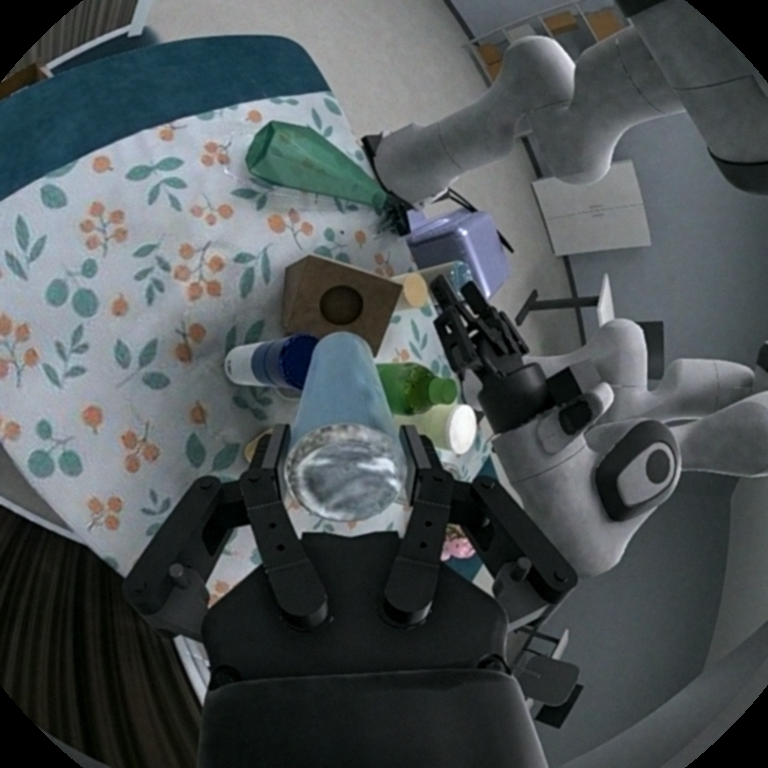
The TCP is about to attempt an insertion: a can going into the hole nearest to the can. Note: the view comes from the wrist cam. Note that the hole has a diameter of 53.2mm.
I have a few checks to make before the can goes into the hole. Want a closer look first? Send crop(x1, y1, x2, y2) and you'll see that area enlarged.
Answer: crop(120, 220, 470, 570)
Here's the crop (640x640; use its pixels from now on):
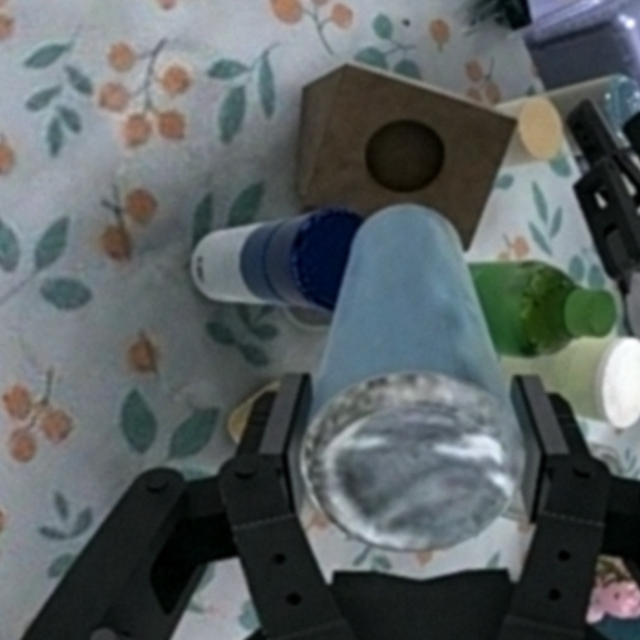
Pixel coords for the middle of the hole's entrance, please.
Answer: (404, 161)
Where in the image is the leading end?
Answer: (406, 258)
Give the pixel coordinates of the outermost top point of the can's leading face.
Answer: (404, 204)
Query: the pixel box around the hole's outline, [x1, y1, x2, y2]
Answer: [362, 119, 447, 202]
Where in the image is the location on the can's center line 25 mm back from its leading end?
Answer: (407, 279)
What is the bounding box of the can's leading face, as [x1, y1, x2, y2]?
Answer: [350, 204, 462, 309]
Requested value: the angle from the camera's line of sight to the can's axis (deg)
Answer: 21 degrees
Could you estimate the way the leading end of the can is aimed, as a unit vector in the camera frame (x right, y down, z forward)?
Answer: [-0.12, -0.41, 0.90]
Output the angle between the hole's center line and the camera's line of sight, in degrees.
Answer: 12 degrees
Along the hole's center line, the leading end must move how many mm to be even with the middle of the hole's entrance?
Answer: Can't tell exactly when looking along the axis: about 107 to 147 mm. A side view would help.
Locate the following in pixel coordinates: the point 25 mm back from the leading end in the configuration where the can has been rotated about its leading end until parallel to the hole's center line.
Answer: (407, 279)
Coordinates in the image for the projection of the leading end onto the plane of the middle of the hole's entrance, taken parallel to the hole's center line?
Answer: (404, 193)
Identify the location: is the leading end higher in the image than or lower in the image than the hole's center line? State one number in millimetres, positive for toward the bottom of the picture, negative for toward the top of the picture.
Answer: 20
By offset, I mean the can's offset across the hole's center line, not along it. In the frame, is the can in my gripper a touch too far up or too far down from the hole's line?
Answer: down
